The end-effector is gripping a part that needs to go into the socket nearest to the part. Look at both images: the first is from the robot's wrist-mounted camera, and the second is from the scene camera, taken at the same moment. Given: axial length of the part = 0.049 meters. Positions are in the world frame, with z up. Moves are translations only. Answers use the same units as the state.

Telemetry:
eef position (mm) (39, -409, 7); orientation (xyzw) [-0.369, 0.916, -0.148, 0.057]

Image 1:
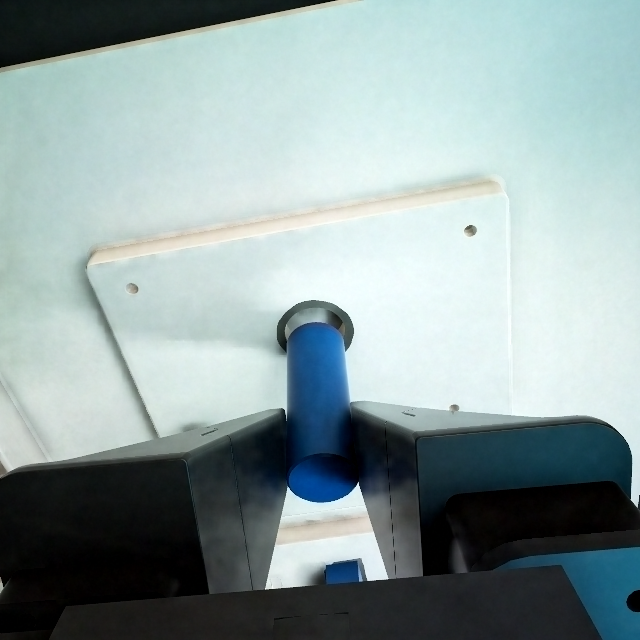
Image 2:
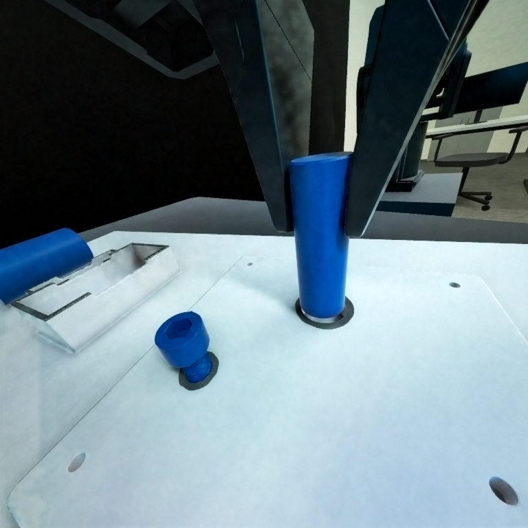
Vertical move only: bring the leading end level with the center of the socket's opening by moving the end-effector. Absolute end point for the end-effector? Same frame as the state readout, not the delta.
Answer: (39, -409, 4)
